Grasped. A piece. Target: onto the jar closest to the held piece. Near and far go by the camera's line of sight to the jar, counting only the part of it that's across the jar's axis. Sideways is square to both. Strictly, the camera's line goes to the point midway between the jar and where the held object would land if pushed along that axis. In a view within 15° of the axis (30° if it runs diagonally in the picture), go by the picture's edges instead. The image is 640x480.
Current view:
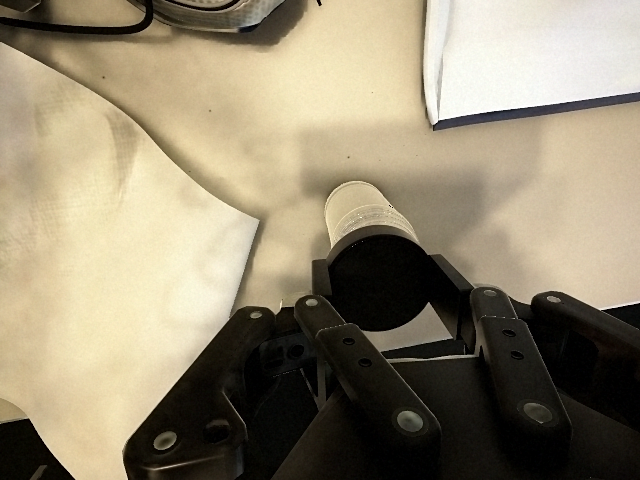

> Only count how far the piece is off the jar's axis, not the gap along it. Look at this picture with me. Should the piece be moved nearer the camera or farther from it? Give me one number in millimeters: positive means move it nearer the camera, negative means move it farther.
-3 mm
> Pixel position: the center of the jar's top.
(380, 261)
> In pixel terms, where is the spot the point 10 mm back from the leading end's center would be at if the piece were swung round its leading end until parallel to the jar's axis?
(378, 282)
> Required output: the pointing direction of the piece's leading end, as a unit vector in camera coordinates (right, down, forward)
[-0.05, -0.38, 0.92]
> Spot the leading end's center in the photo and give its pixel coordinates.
(374, 273)
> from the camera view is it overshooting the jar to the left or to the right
to the left
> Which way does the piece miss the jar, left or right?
left
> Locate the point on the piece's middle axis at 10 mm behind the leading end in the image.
(379, 283)
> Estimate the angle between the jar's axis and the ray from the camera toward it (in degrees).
25.9 degrees
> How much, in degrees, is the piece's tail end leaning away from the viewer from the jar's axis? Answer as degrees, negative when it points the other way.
2.5
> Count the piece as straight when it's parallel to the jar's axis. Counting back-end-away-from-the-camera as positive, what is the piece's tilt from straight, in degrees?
2.5 degrees
